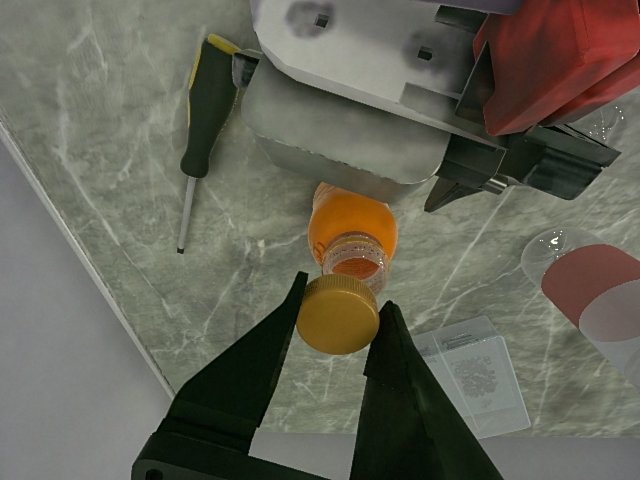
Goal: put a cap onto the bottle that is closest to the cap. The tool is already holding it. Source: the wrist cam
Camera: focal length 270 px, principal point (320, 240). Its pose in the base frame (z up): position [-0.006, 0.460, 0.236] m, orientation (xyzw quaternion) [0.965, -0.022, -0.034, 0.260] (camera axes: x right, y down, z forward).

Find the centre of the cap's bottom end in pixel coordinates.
(337, 307)

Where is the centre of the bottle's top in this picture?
(356, 281)

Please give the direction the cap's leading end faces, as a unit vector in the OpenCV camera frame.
[0.07, -0.40, 0.91]

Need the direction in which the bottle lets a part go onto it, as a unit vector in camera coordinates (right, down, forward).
[0.05, -0.50, 0.86]

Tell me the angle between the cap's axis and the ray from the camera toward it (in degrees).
38

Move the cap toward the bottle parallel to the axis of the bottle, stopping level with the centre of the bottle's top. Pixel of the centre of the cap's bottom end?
(337, 284)

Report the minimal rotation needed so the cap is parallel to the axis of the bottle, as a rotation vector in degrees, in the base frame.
[7, 0, 0]

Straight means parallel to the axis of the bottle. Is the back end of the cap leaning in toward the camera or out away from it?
toward

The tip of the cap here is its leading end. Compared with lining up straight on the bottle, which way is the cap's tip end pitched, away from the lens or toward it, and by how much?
Away from the lens, 7°

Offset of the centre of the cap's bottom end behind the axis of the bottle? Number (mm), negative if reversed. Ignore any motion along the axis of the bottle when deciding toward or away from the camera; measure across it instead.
2

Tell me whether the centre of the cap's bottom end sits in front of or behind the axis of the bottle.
Behind

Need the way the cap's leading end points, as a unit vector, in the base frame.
[0.01, -0.12, -0.99]

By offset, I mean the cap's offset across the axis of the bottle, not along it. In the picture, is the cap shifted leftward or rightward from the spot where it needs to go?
It's shifted leftward.

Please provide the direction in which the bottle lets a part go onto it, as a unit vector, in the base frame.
[0.00, 0.00, -1.00]
